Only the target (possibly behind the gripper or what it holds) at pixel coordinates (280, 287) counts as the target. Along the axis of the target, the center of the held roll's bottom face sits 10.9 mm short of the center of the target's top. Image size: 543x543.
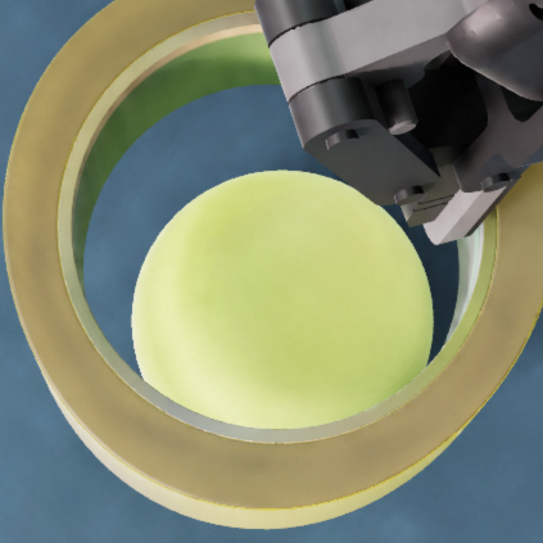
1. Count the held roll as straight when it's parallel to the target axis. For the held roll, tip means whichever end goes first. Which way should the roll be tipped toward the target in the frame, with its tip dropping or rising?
dropping
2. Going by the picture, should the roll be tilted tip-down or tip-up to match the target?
tip-down
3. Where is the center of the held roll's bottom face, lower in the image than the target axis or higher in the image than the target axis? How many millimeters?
Higher, 1.0 mm
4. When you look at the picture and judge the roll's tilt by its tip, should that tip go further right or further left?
The tip should go further right.
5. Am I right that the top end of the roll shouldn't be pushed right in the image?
Yes
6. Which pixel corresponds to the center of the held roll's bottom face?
(271,270)
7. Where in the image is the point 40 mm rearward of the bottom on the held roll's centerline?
(276,235)
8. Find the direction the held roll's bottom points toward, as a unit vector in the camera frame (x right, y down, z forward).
[-0.01, 0.15, 0.99]
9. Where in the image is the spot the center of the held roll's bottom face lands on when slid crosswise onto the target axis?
(280,275)
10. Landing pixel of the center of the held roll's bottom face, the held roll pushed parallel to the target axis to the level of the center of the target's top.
(272,282)
